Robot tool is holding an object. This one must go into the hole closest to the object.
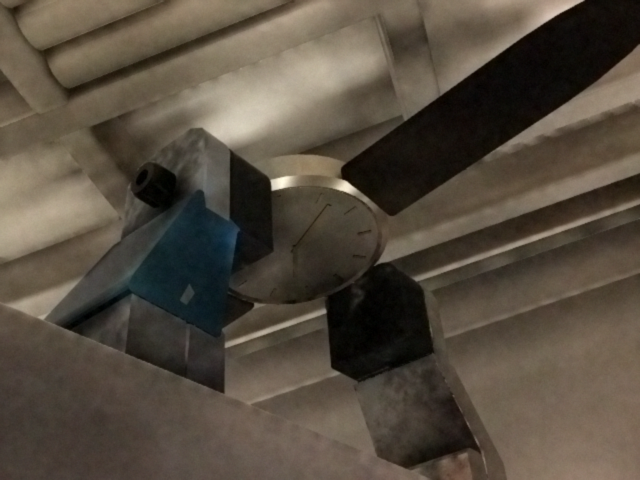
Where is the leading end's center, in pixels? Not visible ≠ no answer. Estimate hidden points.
x=289, y=218

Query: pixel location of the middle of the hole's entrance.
x=268, y=142

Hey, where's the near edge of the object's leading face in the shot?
x=274, y=151

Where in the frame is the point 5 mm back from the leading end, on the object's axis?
x=292, y=238

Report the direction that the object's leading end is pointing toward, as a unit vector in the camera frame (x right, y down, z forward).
[-0.17, -0.74, 0.65]

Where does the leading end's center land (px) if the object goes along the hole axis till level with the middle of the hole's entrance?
x=259, y=86

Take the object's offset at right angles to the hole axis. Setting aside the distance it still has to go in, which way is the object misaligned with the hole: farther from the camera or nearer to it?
Nearer

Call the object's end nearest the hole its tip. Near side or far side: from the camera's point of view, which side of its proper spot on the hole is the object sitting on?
Near side
